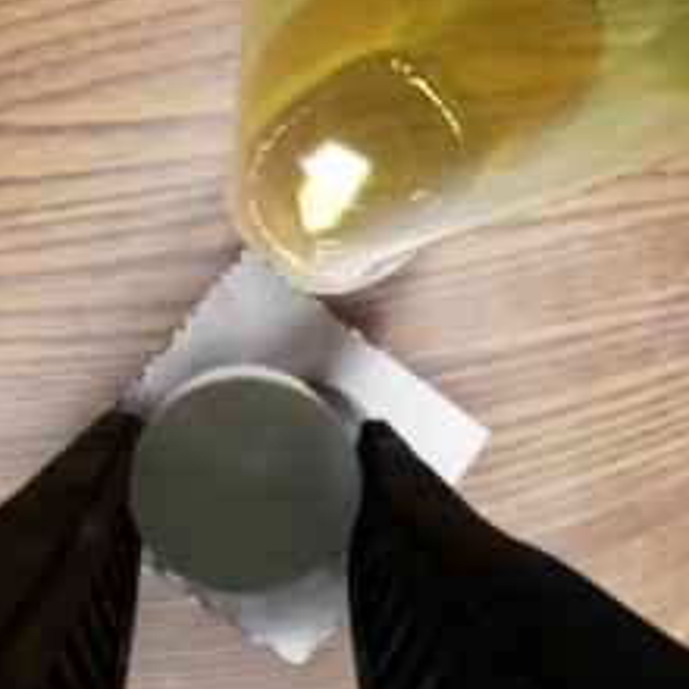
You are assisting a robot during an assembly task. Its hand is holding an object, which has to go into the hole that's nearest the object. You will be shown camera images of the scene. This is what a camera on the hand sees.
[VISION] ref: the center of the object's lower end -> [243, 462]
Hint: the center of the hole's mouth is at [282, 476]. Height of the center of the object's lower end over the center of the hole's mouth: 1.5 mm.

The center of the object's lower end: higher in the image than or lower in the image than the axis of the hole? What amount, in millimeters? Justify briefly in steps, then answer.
Leading end at [243, 462], hole at [282, 476]
Gap along the axis ≈ 1.5 mm
Pushed straight in, it lands at [243, 460]
Its miss has a component of 16.7 px toward the top of the picture
Scale that way ≈ 5.44 px/mm
Offset = 16.7 / 5.44 = 3.1 mm
=> higher, 3.1 mm
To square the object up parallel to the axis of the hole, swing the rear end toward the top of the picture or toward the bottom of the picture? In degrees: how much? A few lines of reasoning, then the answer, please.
Leading end at [243, 462]
20 mm back along its center line: [244, 490]
If it were straight, that would be at [247, 491]
The difference has a component of 0.5 px toward the top of the picture
At about 6.67 px/mm, that's 0.5 / 6.67 = 0.1 mm
Its rear end leans asin(0.1 / 20) = 0° that way
=> 0 degrees
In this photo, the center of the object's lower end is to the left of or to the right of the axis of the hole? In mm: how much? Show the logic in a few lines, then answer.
Leading end at [243, 462], hole at [282, 476]
Gap along the axis ≈ 1.5 mm
Pushed straight in, it lands at [243, 460]
Its miss has a component of 39.6 px to the left
Scale that way ≈ 5.78 px/mm
Offset = 39.6 / 5.78 = 6.9 mm
=> left, 6.9 mm
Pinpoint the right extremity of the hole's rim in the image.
[387, 471]
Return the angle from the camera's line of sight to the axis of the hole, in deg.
14 degrees
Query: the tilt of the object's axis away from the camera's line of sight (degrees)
12 degrees
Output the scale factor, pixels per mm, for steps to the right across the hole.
5.7
